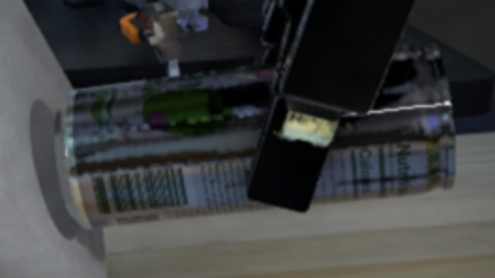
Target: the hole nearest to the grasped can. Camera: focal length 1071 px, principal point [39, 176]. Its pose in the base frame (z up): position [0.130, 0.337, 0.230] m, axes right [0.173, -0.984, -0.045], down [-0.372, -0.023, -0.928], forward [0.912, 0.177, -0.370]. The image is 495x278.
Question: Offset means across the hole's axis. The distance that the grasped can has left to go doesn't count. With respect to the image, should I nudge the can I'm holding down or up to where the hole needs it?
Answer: down
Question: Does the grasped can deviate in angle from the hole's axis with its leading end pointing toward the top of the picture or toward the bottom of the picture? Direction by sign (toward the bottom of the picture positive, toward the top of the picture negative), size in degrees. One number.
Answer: -7
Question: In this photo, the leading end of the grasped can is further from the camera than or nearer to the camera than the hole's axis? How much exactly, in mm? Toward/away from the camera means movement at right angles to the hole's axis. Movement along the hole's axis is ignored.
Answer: Unclear from this view: somewhere between 1 mm further and 13 mm further. A closer look or another angle would help.
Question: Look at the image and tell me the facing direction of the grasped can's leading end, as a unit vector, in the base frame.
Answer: [0.00, 0.99, -0.15]
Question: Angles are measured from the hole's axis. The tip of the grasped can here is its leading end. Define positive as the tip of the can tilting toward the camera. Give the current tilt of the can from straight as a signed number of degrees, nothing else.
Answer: 2
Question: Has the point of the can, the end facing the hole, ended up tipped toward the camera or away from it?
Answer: Toward the camera
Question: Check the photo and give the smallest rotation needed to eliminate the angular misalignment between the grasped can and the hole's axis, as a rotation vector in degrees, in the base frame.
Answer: [-7, 0, 0]
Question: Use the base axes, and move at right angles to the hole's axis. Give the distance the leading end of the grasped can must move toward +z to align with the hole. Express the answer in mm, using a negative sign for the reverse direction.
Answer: -1
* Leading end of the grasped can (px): [68, 161]
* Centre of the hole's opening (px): [55, 169]
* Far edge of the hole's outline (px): [72, 165]
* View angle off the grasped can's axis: 78 degrees
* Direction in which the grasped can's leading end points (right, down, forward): [-0.97, 0.11, 0.23]
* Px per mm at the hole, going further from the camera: 0.7
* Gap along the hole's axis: 5 mm
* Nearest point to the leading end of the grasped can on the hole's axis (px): [67, 166]
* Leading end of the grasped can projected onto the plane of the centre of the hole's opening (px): [56, 164]
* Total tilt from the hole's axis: 7 degrees
